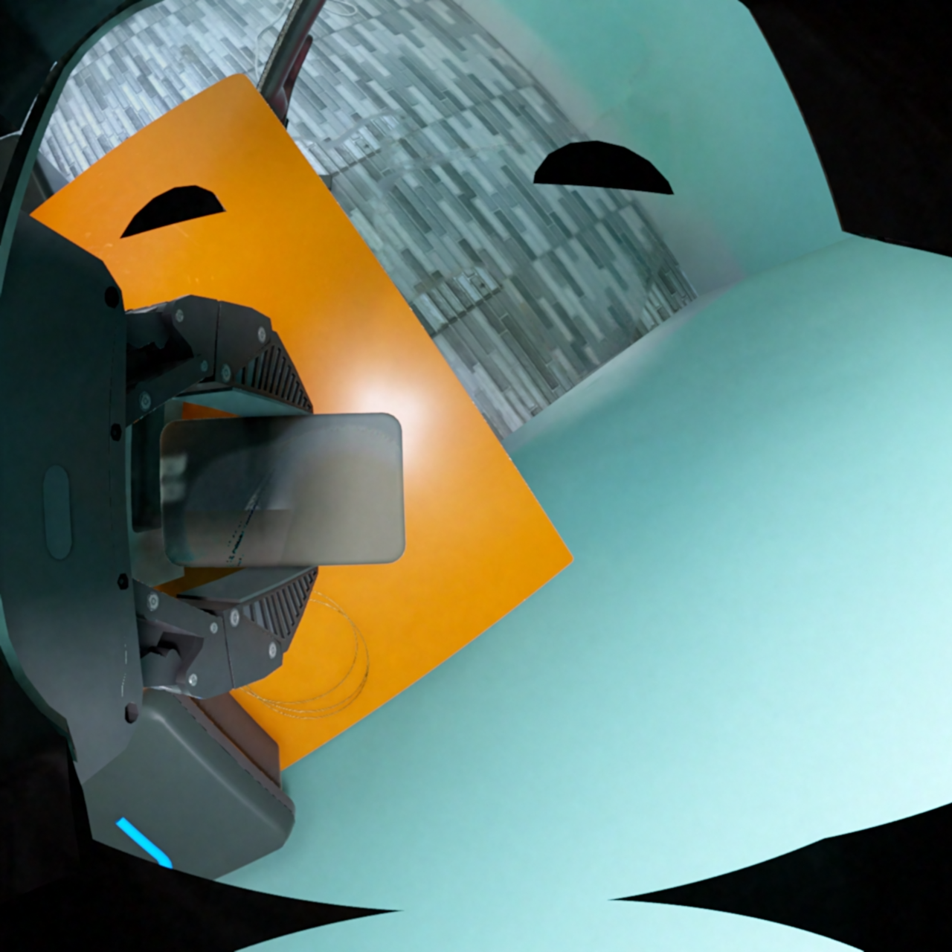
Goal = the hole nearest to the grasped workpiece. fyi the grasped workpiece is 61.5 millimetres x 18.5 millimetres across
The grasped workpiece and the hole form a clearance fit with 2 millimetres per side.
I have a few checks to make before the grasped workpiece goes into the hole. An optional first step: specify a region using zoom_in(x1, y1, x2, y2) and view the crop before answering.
zoom_in(50, 230, 480, 660)
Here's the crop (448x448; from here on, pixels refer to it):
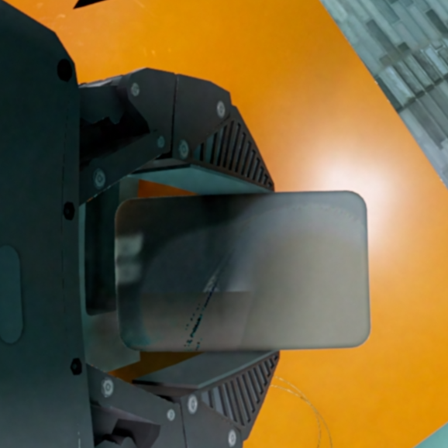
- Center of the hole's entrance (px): (101, 237)
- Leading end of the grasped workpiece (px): (122, 274)
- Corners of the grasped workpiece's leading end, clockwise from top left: (113, 206), (130, 211), (134, 337), (117, 343)
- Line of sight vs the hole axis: 47°
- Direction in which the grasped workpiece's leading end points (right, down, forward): [-0.98, 0.03, -0.19]
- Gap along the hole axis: 0.013 m
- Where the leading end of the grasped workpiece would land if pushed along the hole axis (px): (100, 273)

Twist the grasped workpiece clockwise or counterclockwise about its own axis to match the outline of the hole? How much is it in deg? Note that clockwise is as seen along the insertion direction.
Counterclockwise, 3°

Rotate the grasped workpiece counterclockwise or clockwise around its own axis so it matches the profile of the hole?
Counterclockwise

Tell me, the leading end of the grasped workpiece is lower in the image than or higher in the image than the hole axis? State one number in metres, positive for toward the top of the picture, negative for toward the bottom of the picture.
-0.015

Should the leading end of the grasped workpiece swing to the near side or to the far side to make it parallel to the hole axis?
Far side

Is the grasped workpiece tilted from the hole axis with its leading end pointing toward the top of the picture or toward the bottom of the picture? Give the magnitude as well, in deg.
Down, 4°

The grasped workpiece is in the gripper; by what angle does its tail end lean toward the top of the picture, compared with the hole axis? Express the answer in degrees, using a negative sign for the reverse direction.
+4
